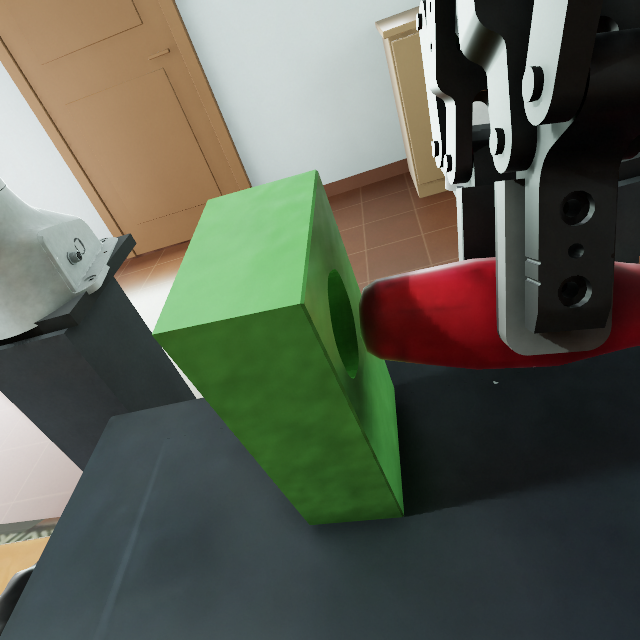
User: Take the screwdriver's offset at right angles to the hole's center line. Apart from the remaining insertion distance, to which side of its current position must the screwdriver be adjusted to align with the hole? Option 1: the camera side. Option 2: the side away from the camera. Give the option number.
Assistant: 1

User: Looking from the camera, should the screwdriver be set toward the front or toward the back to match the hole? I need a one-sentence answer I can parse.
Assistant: It should be set toward the front.

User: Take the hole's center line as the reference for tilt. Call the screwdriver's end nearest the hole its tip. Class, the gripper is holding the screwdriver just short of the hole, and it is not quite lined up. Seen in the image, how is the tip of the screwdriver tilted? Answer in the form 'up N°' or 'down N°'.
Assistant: up 8°

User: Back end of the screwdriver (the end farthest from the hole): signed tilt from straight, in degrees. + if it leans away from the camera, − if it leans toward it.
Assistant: 10°

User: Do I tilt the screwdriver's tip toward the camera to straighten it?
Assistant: No.

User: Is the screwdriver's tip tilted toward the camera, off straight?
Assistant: Yes.
